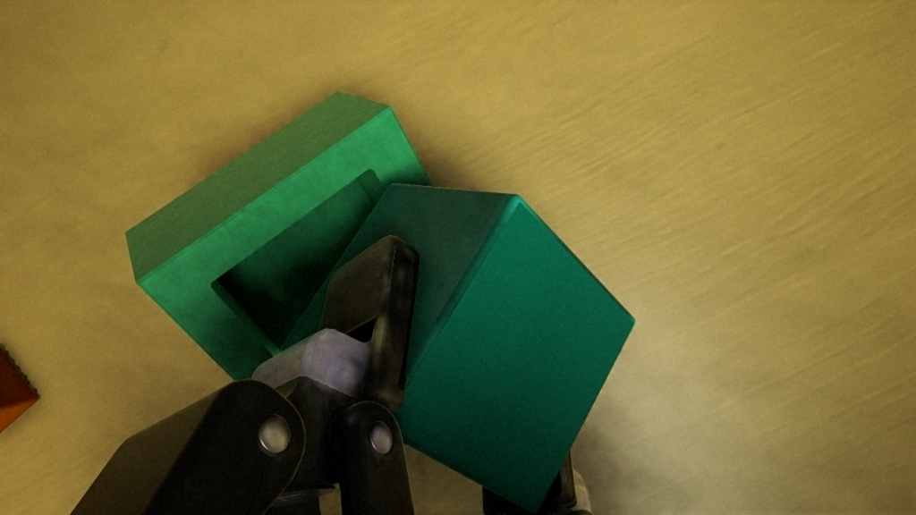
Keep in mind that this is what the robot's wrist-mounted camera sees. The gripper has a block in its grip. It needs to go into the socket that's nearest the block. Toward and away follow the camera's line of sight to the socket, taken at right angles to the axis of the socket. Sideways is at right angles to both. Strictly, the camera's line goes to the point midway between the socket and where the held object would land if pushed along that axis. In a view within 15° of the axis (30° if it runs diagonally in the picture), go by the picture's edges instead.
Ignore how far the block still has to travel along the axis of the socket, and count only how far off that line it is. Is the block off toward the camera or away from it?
away
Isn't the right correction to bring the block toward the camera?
Yes
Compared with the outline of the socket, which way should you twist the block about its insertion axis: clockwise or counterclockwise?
Twist it clockwise.
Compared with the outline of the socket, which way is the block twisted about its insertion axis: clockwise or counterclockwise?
It's twisted counterclockwise.
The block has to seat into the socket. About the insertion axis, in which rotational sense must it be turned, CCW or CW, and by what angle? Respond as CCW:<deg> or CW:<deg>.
CW:16
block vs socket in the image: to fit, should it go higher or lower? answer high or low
low
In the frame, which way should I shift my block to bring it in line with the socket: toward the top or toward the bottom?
bottom
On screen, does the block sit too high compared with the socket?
Yes
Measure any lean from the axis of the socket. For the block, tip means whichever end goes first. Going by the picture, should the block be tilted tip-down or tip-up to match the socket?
tip-up
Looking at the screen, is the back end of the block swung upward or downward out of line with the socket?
upward
